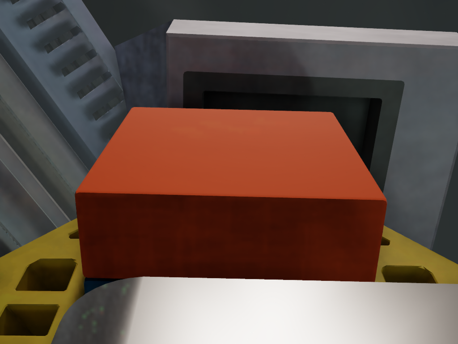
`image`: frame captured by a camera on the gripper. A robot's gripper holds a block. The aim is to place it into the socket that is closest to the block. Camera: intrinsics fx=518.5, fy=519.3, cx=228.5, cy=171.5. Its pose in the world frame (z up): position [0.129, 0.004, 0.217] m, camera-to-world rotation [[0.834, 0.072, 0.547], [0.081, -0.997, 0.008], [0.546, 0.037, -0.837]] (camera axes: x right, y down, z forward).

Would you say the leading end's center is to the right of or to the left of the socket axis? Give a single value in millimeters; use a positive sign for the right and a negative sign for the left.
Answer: -17.9
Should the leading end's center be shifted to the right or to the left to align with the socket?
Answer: Right
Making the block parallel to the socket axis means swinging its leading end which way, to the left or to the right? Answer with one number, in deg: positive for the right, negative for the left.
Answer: +0.2
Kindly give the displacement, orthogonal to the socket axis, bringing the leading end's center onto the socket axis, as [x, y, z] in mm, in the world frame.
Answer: [16.3, -1.6, 9.0]
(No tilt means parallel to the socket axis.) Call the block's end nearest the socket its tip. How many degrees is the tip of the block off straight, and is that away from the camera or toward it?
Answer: 3.6°, away from the camera
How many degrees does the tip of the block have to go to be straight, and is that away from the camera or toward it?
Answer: 3.6°, toward the camera
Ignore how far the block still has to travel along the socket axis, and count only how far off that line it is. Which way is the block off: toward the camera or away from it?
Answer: Toward the camera, 5.4 mm.
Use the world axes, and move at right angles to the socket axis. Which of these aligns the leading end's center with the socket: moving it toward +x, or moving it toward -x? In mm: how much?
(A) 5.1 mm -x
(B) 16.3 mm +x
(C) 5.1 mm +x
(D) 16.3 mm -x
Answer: B
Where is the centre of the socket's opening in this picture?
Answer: (284, 175)
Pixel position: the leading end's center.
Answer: (229, 199)
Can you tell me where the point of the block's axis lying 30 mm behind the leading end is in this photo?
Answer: (228, 253)
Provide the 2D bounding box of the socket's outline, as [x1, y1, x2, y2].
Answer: [199, 90, 382, 248]
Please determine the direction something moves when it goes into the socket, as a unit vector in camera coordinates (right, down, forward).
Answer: [0.01, -0.44, 0.90]
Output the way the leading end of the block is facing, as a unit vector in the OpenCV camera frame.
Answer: [0.01, -0.39, 0.92]
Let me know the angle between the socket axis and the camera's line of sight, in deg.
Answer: 27.3°
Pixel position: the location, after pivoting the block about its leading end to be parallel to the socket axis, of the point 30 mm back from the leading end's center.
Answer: (229, 260)
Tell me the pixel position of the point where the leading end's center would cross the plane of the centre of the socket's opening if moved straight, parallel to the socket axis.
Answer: (230, 165)
